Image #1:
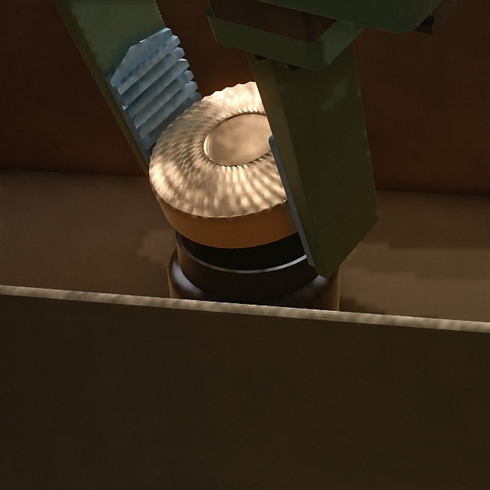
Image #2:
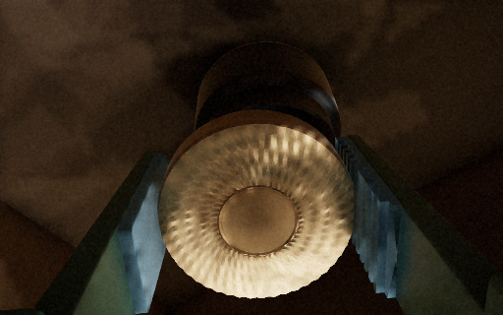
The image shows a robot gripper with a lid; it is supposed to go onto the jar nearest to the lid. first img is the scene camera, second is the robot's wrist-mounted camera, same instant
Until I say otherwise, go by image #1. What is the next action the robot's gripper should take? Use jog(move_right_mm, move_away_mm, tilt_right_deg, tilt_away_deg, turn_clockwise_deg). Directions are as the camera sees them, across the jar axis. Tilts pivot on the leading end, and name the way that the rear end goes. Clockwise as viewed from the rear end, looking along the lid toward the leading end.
jog(-1.6, 7.1, 12, 12, 0)
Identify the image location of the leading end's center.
(254, 174)
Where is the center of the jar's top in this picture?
(251, 226)
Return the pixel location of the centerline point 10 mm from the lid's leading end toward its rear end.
(244, 148)
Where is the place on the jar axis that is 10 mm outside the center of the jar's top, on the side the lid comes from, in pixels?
(249, 198)
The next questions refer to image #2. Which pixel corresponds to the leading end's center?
(255, 198)
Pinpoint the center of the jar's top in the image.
(270, 160)
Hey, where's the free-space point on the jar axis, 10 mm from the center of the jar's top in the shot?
(273, 179)
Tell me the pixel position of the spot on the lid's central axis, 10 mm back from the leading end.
(257, 215)
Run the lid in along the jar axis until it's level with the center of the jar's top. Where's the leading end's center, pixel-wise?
(252, 152)
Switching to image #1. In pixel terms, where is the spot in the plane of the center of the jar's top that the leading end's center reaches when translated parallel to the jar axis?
(257, 239)
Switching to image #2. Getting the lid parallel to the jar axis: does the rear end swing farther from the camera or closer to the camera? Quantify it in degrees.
17° farther
